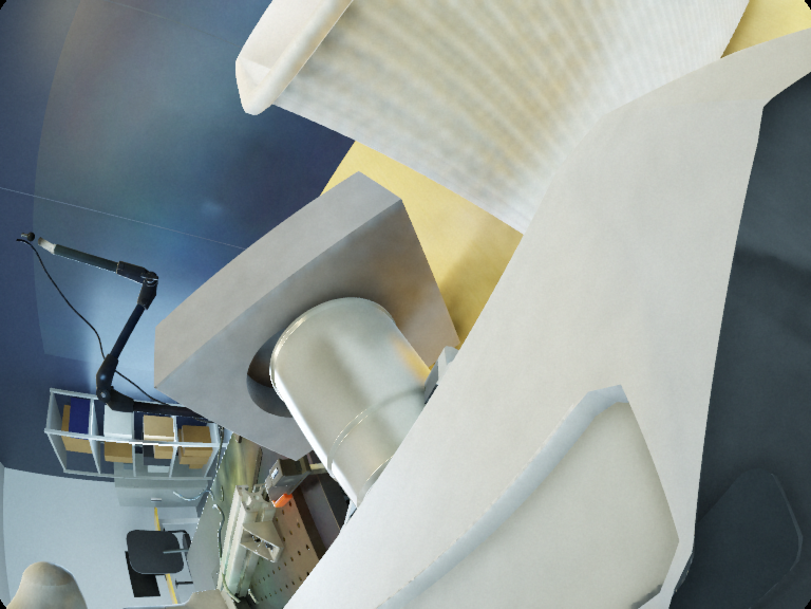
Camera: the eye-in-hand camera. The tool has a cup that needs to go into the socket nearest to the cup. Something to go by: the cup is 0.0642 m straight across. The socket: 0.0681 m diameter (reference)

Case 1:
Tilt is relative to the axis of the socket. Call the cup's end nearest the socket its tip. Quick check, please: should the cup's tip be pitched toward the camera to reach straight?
Yes

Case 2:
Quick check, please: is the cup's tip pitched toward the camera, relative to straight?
No

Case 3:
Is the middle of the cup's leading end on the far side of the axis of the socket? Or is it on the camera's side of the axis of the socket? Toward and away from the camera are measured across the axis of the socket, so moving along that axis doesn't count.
camera's side

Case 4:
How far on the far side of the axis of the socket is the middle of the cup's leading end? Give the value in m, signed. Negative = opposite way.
-0.0063

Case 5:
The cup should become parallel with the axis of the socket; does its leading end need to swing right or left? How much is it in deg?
right, 3 degrees
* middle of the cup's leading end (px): (336, 358)
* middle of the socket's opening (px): (315, 372)
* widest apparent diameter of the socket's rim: 139 px
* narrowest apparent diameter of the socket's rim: 93 px
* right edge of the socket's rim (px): (377, 340)
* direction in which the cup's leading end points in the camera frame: [-0.53, -0.47, 0.71]
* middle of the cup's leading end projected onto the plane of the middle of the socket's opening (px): (333, 353)
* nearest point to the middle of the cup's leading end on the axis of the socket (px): (318, 377)
